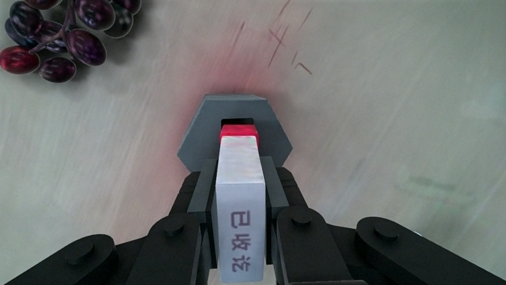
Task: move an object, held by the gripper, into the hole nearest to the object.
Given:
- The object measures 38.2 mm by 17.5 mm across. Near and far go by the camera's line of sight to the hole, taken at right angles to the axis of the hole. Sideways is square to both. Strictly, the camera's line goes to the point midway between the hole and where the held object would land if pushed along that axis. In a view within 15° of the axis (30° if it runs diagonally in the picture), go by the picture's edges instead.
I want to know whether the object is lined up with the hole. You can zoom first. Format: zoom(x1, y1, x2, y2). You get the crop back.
zoom(150, 70, 360, 280)
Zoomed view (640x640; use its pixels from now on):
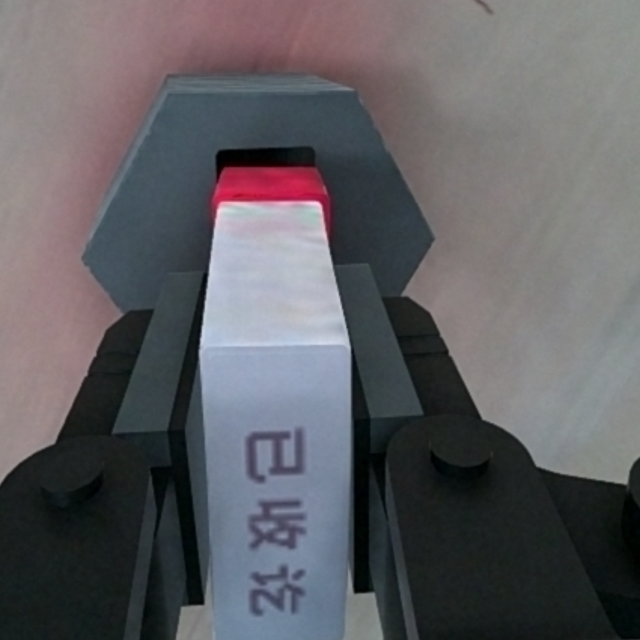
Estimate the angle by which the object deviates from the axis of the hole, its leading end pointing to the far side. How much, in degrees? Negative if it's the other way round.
3.1
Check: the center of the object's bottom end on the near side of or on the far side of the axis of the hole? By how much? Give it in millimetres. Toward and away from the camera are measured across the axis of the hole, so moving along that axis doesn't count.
Far side, 2 mm
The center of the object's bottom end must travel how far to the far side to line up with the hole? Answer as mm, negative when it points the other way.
-2
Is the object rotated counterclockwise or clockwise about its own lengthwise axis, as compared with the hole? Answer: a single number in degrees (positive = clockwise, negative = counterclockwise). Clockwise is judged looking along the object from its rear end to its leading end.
0.5
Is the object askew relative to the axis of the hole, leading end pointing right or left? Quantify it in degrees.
Right, 7.3 degrees
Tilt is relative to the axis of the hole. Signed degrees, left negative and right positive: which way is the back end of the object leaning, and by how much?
-7.3°
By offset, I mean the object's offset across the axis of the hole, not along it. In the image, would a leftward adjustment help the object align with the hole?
No
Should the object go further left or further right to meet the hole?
right
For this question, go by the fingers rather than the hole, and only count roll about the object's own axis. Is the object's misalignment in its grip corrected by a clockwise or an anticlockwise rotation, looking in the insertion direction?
Anticlockwise
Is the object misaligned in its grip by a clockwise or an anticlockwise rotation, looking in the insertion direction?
Clockwise
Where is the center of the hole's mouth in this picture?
[267, 249]
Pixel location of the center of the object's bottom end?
[271, 267]
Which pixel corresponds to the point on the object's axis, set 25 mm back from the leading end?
[272, 324]
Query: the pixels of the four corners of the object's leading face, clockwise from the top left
[221, 166], [320, 166], [316, 360], [225, 361]
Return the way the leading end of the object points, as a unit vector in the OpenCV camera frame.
[-0.07, -0.27, 0.96]
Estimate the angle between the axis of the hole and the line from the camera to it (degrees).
20.0 degrees
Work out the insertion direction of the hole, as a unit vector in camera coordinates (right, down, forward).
[-0.20, -0.27, 0.94]
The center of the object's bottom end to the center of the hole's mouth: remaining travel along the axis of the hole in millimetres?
5 mm
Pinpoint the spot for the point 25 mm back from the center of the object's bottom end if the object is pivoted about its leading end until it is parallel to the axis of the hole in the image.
[295, 323]
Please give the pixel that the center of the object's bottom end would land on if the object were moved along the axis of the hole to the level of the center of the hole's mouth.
[267, 259]
